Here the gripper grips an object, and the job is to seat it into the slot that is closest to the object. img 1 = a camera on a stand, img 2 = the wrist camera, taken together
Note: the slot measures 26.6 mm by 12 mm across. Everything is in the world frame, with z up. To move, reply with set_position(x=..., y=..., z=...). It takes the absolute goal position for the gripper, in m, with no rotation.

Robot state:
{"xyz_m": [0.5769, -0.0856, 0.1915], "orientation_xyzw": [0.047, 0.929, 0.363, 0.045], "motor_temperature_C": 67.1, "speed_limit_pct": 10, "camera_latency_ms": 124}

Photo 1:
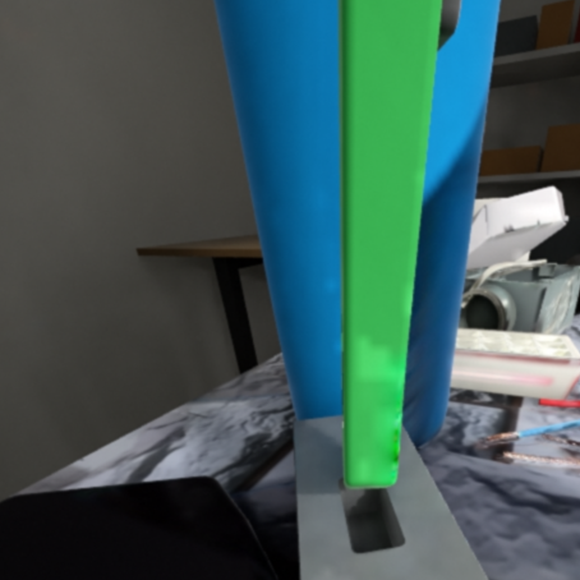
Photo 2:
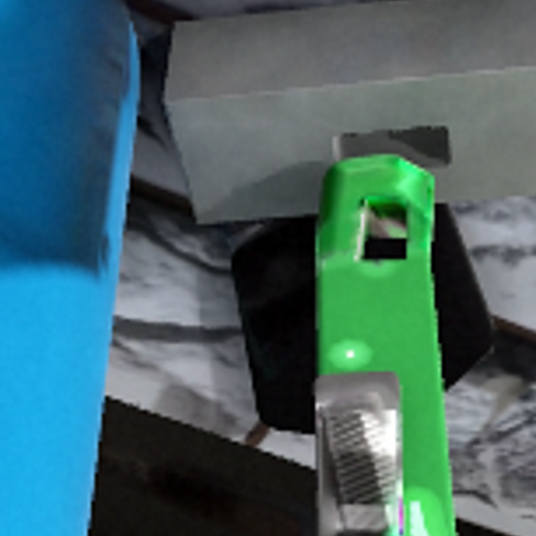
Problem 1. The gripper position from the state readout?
[0.5769, -0.0856, 0.1915]
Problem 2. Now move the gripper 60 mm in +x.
set_position(x=0.6369, y=-0.0856, z=0.1915)
